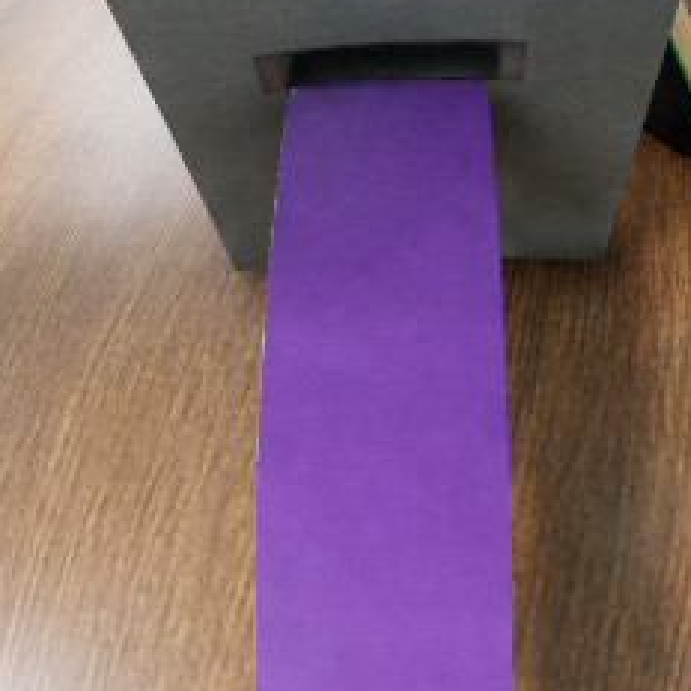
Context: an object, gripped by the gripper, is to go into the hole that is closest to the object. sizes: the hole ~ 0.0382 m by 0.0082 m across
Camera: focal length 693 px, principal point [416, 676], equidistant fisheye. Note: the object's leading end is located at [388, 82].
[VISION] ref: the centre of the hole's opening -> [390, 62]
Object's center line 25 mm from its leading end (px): [386, 181]
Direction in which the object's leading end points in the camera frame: [0.00, -1.00, -0.02]
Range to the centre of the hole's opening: 13.5 cm
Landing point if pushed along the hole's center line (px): [388, 77]

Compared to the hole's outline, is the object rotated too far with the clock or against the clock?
with

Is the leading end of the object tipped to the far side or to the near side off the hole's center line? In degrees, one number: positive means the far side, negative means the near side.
-5

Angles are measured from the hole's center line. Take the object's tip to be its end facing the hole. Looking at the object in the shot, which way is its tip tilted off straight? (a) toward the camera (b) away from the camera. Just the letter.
a

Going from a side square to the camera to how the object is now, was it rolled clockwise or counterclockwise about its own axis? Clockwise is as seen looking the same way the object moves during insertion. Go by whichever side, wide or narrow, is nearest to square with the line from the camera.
Counterclockwise

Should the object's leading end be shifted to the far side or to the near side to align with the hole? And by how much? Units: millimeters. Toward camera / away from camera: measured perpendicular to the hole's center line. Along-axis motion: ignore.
Near side, 3.6 mm

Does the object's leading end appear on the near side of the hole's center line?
No
